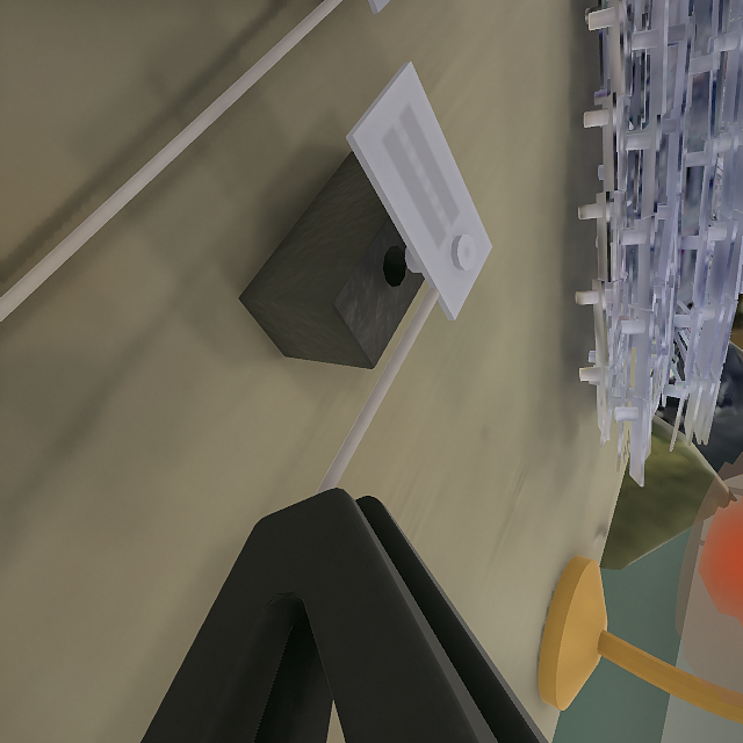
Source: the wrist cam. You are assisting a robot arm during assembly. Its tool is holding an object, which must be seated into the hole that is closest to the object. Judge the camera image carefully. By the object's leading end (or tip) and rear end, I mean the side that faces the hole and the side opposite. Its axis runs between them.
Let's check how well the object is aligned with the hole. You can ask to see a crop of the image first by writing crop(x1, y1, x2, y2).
crop(350, 180, 500, 330)
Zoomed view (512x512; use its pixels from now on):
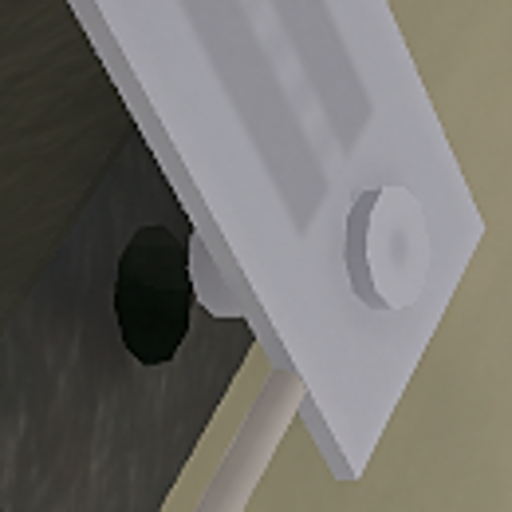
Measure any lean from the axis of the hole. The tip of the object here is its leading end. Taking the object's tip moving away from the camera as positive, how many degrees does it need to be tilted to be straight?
-3.5°
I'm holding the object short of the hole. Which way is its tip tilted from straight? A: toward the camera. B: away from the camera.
B
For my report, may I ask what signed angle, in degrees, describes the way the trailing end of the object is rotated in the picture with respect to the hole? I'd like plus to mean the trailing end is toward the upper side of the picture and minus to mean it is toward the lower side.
+3.8°
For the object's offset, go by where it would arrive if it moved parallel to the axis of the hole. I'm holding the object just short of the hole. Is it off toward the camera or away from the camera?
It's off away from the camera.
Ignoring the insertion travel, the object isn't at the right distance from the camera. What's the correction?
Bring it closer to the camera.
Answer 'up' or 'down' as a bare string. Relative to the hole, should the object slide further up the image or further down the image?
down
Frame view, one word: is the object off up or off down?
up
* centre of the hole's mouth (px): (154, 295)
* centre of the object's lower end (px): (219, 263)
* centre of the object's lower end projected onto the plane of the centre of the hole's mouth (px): (174, 263)
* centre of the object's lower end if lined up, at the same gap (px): (199, 296)
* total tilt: 5.1°
